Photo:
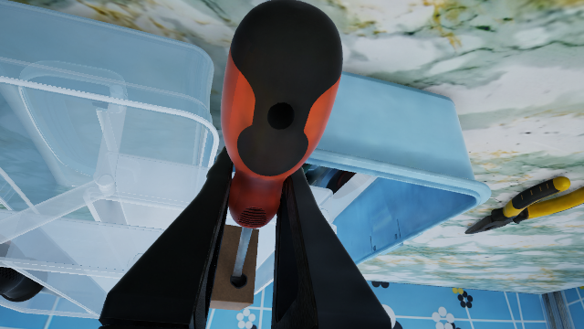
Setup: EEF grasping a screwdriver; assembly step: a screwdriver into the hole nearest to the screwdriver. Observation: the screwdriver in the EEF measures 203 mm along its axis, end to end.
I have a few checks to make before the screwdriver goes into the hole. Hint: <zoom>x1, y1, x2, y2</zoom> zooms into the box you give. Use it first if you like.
<zoom>190, 229, 290, 329</zoom>
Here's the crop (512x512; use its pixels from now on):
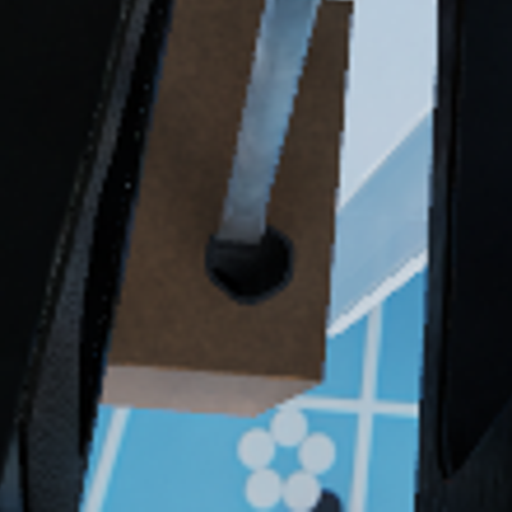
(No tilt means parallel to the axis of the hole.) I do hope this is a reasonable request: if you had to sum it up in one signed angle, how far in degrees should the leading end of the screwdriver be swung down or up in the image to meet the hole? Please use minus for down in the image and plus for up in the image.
+6.7°
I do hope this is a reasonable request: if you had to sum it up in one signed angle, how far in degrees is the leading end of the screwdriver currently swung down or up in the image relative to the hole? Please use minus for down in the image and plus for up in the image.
-6.7°
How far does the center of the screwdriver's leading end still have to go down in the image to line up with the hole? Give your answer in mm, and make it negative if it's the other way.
1
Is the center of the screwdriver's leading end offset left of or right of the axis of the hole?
left
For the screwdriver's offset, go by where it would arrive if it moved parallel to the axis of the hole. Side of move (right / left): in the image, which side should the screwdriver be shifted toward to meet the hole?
Right
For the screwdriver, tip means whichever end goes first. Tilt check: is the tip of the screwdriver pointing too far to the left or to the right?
right
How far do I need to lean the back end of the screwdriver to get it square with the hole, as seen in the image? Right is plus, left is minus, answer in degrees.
8.0°
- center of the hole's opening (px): (250,259)
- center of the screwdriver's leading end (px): (235,248)
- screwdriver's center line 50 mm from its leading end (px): (266,109)
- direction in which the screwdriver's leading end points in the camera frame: [-0.19, 0.55, 0.81]
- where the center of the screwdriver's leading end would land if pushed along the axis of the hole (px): (231,251)
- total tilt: 10.5 degrees
